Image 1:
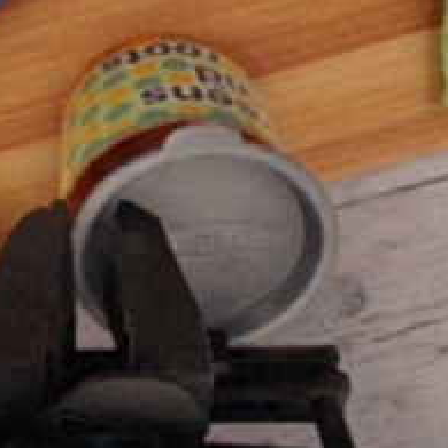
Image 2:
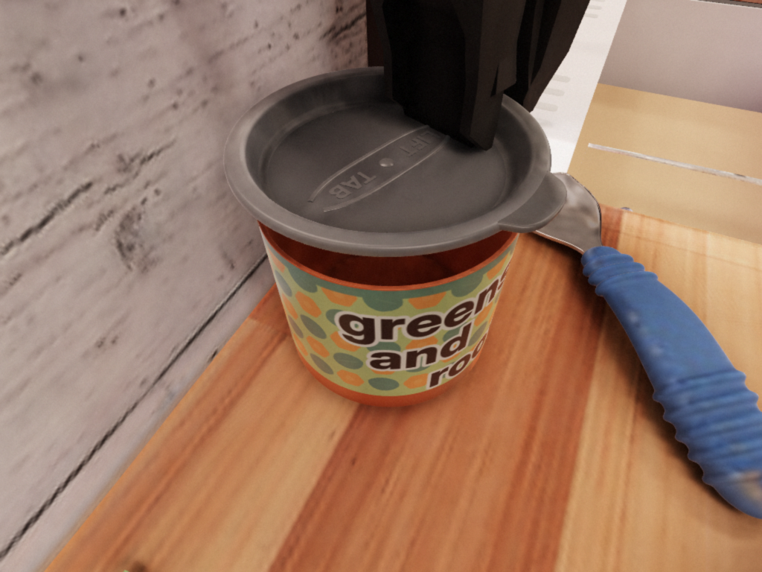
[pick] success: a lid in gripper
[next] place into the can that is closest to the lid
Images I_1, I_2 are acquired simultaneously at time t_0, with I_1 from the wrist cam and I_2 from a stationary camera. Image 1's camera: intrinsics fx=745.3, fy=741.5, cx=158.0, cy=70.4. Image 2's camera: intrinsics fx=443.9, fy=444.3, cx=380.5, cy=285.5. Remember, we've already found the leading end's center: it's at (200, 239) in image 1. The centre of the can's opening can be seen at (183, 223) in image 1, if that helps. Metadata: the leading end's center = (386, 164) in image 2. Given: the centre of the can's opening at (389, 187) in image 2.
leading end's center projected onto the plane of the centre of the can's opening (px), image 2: (386, 197)
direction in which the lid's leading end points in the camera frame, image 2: [0.00, 0.65, 0.76]
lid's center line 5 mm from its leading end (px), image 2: (386, 143)
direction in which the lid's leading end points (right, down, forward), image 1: [-0.08, -0.45, 0.89]
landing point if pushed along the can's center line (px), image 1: (195, 217)
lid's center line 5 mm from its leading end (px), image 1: (203, 253)
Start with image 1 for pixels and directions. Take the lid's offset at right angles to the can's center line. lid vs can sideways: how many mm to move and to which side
4 mm, left
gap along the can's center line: 9 mm
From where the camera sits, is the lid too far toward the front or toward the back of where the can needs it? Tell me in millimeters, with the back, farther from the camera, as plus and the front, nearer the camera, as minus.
-1 mm
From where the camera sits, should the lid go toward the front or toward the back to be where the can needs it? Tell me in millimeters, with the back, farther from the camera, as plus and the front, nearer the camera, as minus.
+1 mm
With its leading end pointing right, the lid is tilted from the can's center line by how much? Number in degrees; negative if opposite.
0
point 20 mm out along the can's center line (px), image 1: (193, 277)
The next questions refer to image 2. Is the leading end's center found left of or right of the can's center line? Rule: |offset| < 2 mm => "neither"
neither
